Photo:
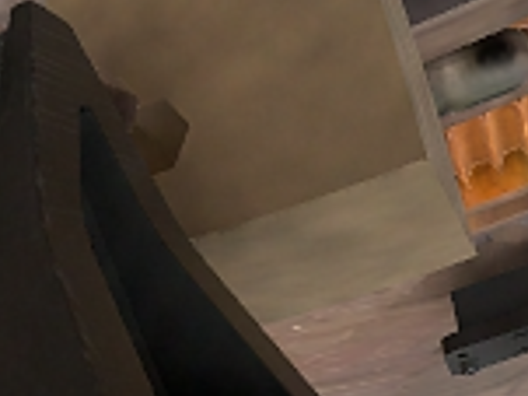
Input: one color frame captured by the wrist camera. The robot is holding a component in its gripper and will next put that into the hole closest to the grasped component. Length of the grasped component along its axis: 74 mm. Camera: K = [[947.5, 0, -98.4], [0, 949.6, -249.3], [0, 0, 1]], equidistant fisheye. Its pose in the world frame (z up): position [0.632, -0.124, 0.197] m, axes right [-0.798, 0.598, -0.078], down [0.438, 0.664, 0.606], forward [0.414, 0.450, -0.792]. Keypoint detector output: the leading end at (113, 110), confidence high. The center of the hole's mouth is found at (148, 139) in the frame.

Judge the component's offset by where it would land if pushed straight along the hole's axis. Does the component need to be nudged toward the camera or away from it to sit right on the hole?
Toward it
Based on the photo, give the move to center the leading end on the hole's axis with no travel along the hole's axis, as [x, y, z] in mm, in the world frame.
[-4.5, 0.0, 5.7]
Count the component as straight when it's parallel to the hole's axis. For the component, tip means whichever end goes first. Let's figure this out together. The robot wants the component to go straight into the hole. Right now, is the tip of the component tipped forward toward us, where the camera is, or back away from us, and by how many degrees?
Back away from us, 11 degrees.
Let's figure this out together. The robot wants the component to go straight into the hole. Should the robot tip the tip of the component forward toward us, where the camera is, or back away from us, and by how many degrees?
Forward toward us, 11 degrees.
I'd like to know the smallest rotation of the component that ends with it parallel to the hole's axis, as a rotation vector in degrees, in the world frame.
[15, 0, -3]
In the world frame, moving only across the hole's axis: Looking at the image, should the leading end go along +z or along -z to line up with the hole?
+z
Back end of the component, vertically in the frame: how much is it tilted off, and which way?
11°, down
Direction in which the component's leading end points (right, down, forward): [0.64, 0.46, 0.62]
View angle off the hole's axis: 36°
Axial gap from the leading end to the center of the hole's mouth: 0.0035 m
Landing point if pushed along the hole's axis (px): (122, 119)
